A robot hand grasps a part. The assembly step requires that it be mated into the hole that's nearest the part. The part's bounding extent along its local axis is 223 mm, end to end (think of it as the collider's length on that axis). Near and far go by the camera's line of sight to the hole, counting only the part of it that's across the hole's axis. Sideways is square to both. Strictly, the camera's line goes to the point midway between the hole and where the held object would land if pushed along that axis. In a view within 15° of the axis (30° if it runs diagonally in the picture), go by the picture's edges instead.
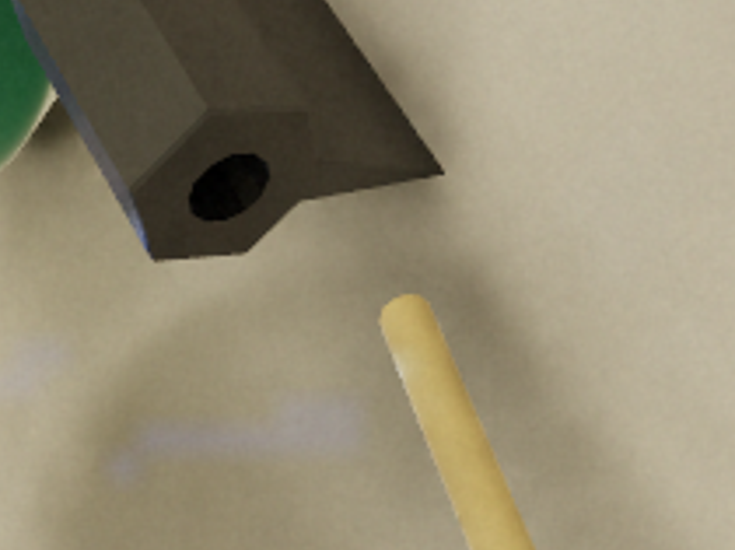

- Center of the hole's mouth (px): [229, 188]
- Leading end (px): [403, 312]
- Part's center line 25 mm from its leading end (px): [489, 518]
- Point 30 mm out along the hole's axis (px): [386, 444]
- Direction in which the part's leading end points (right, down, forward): [-0.21, -0.73, 0.65]
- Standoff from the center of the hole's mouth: 16.7 mm
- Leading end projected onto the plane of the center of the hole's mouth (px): [317, 179]
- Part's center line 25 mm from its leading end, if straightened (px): [548, 537]
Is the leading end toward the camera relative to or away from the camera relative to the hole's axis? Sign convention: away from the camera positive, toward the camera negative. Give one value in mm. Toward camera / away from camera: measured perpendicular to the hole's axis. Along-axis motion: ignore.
5.9
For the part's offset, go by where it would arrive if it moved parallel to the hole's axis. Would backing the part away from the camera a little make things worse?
Yes
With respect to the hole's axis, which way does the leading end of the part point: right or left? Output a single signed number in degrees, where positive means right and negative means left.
7
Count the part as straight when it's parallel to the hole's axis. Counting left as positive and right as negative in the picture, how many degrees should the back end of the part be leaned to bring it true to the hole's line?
-7°
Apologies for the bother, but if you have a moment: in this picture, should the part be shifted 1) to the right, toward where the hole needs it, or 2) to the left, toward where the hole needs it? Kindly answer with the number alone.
2
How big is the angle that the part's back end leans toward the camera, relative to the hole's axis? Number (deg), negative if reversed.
15
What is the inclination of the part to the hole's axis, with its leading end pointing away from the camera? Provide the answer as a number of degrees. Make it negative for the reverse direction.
15
